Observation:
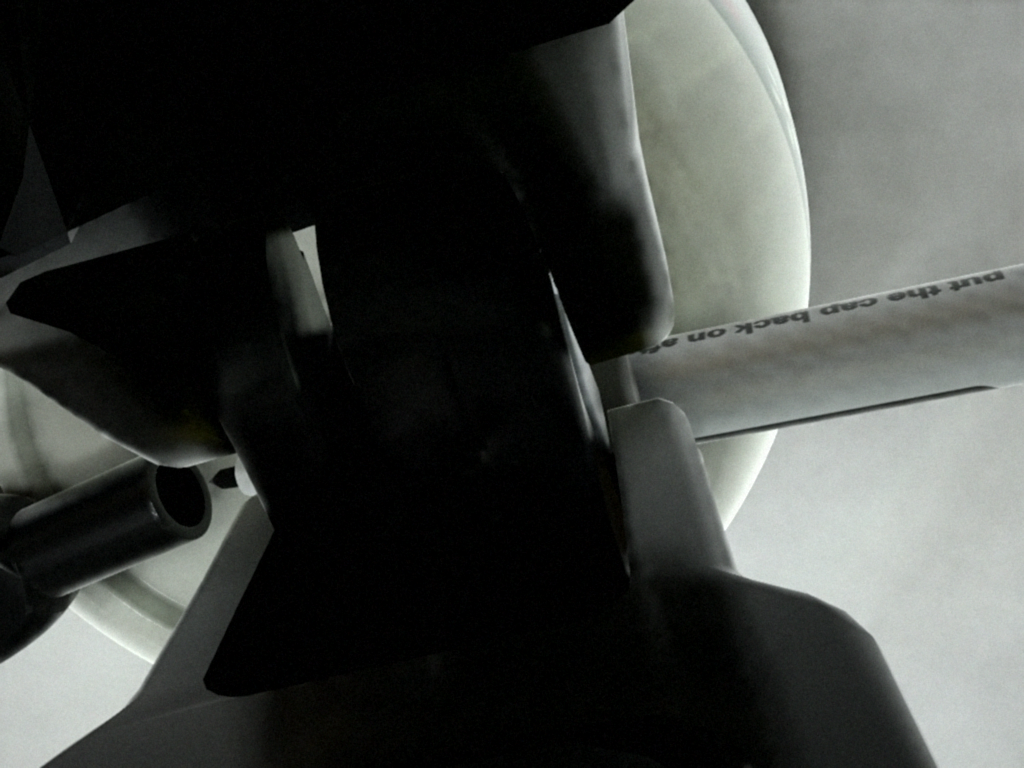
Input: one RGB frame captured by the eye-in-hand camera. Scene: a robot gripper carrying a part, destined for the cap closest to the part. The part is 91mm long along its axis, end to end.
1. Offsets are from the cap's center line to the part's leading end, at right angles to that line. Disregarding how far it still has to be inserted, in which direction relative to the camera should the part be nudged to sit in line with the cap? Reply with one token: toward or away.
away
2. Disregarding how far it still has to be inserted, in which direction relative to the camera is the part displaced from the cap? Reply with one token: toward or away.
toward
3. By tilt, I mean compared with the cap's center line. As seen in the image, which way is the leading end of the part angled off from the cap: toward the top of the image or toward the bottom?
top
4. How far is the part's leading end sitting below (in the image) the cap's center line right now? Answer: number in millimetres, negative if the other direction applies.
0.2
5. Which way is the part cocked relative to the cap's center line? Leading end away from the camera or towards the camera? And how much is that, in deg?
towards, 4°
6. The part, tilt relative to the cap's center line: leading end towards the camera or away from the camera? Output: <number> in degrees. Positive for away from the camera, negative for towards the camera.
-4
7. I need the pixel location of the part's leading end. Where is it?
(208, 482)
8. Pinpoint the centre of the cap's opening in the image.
(181, 492)
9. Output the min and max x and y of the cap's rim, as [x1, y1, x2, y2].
[155, 458, 204, 526]
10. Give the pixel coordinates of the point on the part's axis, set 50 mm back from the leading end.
(711, 384)
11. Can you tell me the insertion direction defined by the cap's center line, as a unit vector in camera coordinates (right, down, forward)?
[-0.88, 0.37, 0.31]
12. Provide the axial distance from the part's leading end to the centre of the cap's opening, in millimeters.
4.6 mm
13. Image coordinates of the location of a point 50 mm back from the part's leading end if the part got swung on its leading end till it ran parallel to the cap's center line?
(673, 280)
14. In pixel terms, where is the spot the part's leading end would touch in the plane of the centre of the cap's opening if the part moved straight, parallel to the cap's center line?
(171, 498)
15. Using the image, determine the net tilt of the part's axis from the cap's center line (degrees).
12°
